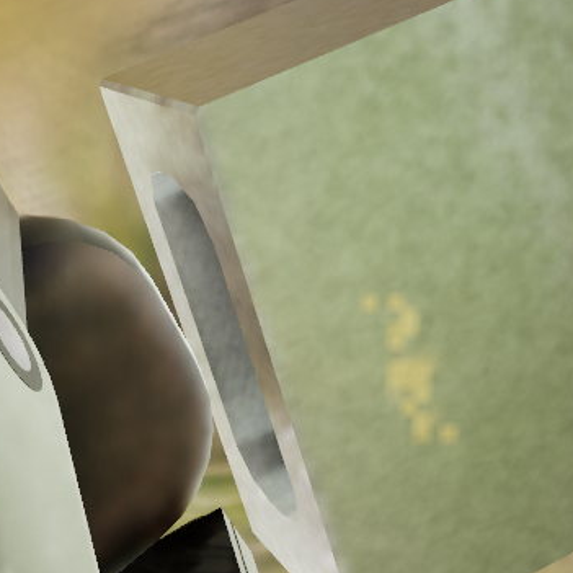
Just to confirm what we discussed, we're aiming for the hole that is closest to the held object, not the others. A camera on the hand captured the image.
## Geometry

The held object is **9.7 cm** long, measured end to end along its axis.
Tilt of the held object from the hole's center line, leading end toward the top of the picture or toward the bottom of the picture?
Up
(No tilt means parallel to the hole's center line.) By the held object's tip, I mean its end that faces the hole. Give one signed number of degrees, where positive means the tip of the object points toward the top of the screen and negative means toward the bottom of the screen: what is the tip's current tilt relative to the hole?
13
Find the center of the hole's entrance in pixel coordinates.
(225, 352)
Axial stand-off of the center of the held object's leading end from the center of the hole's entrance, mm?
4 mm
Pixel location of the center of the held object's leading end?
(165, 311)
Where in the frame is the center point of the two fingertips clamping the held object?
(35, 404)
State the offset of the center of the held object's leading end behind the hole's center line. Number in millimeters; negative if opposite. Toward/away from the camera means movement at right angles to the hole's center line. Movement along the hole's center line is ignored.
0
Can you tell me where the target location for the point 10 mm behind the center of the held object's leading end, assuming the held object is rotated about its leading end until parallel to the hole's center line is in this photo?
(73, 353)
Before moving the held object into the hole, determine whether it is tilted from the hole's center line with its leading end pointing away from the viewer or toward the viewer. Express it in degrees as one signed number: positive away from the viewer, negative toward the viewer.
+4
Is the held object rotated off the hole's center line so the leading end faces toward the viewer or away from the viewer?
Away
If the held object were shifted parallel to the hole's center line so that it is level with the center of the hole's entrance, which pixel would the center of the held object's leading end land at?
(198, 296)
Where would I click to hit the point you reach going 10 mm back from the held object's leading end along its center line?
(86, 372)
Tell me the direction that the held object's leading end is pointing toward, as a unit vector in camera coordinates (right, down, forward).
[0.78, -0.58, 0.25]
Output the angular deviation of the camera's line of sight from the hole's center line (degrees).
76°
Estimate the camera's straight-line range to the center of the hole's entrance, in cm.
10.9 cm
